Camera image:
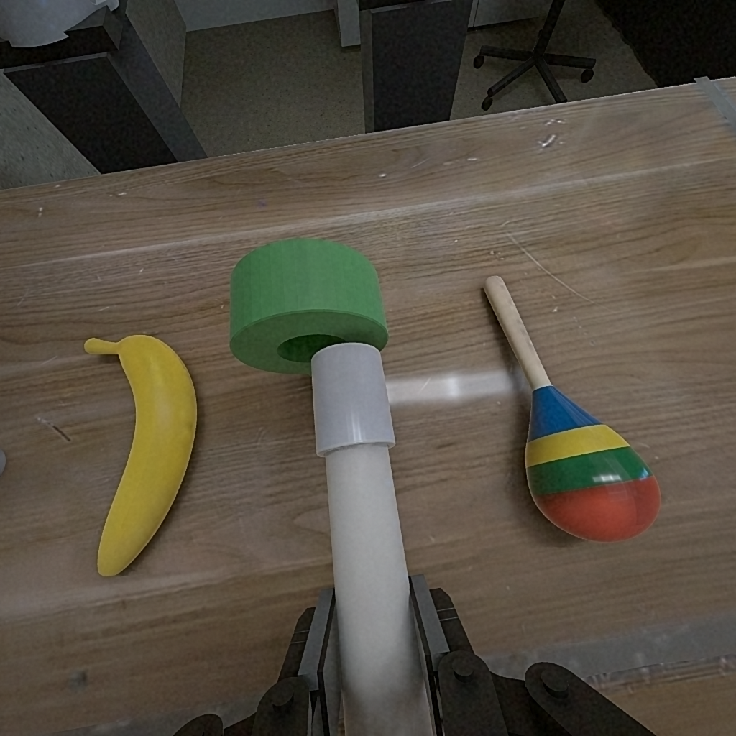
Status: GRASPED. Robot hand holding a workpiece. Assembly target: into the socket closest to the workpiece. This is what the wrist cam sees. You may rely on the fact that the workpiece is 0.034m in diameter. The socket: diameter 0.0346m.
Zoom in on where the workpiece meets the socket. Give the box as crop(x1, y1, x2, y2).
crop(120, 220, 520, 620)
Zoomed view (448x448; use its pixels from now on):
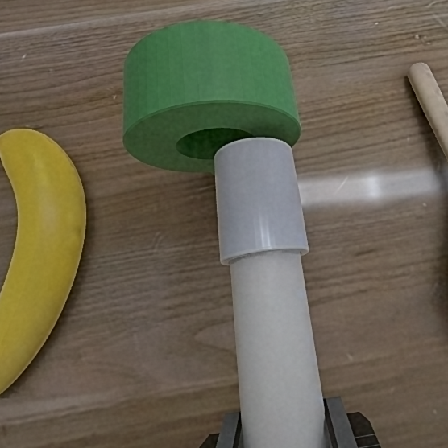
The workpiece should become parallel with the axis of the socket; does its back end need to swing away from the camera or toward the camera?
away
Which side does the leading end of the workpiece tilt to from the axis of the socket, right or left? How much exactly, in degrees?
1° right
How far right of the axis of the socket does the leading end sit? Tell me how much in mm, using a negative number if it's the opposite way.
+15
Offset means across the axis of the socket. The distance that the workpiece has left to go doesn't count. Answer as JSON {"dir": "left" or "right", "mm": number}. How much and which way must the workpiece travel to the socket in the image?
{"dir": "left", "mm": 15}
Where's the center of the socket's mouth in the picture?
[217, 145]
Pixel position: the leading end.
[253, 155]
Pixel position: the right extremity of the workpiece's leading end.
[291, 152]
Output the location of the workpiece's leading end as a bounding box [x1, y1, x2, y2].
[214, 136, 291, 171]
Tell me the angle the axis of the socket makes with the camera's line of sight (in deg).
67
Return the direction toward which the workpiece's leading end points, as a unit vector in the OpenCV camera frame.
[-0.13, -0.91, 0.40]
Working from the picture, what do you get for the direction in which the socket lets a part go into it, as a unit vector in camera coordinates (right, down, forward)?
[-0.14, -0.94, 0.31]
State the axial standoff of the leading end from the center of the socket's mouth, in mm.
7
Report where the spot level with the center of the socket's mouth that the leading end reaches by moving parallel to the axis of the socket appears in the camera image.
[251, 141]
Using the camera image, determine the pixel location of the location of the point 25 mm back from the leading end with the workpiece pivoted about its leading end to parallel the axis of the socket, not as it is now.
[260, 212]
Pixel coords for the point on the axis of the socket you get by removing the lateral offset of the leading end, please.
[218, 160]
